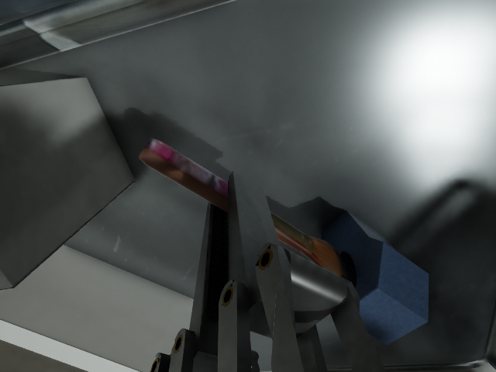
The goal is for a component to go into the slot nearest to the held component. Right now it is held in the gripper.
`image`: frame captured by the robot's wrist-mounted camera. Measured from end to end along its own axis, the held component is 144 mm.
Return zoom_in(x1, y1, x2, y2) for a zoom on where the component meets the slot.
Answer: zoom_in(260, 170, 390, 300)
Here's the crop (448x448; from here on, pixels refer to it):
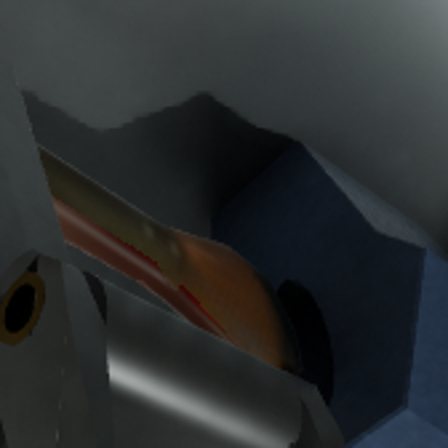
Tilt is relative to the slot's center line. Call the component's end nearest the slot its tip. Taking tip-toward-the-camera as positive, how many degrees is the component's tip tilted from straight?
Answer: -5 degrees
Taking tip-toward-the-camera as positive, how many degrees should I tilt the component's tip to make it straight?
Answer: 5 degrees
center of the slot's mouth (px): (301, 342)
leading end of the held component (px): (288, 336)
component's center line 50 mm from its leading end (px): (88, 216)
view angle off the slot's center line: 54°
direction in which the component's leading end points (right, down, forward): [0.81, 0.51, 0.28]
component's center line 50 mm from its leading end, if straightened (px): (84, 202)
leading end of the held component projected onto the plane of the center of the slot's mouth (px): (300, 344)
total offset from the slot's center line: 0 mm
